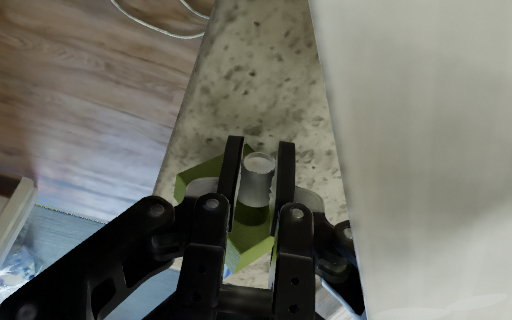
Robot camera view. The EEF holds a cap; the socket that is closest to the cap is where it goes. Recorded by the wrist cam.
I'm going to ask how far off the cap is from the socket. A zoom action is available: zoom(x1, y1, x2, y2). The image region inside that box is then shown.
zoom(190, 130, 310, 250)
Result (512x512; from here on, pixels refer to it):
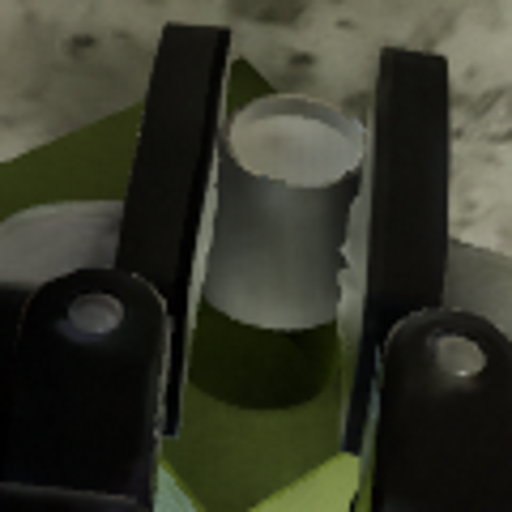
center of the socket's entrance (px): (252,332)
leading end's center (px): (277,273)
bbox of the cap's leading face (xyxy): [190, 217, 363, 333]
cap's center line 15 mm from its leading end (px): (291,162)
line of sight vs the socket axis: 37 degrees
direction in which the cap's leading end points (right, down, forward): [-0.10, 0.78, 0.61]
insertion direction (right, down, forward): [-0.23, 0.65, 0.72]
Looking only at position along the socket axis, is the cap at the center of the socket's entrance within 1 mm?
no
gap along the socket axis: 9.9 mm
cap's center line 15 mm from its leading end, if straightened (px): (311,183)
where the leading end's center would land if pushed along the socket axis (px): (256,327)
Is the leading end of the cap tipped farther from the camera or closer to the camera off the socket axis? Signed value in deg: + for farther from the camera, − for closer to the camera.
-8
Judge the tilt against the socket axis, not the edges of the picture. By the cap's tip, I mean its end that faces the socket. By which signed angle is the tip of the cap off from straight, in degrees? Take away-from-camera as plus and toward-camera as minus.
-8°
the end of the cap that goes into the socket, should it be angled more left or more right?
left
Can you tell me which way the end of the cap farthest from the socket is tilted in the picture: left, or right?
Left
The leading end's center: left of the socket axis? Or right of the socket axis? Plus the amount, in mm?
right, 0.2 mm
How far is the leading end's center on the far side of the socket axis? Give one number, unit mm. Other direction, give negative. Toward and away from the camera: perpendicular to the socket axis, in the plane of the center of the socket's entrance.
0.7
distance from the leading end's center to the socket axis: 0.8 mm
